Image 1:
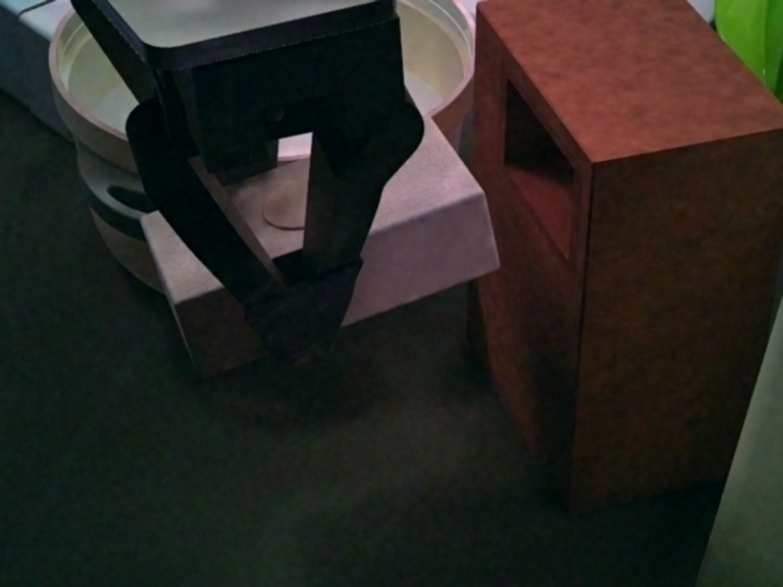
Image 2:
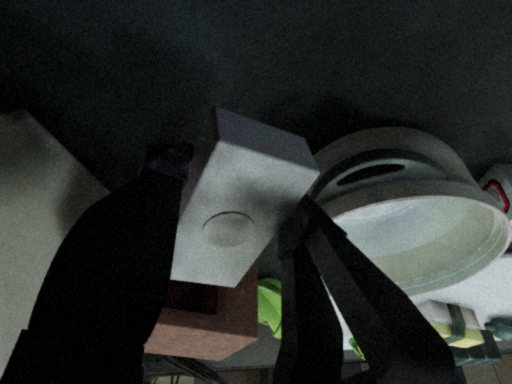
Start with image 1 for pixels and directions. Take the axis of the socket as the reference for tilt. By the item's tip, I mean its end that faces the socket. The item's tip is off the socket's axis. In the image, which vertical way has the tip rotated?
Up

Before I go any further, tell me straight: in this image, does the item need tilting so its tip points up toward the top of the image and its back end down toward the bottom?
No

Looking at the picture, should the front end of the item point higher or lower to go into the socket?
lower

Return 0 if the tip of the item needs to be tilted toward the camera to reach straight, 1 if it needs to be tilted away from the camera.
1

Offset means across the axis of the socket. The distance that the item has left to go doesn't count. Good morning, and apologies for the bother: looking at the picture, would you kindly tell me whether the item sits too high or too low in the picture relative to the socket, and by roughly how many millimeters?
Too low, by 2 mm

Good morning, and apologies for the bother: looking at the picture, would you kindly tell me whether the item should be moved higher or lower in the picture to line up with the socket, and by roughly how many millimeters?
Higher, by 2 mm

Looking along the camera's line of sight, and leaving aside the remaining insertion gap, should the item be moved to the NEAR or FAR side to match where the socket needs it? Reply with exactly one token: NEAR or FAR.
NEAR

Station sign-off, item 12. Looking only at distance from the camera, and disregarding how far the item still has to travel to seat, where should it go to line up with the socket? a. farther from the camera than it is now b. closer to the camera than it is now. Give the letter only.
b
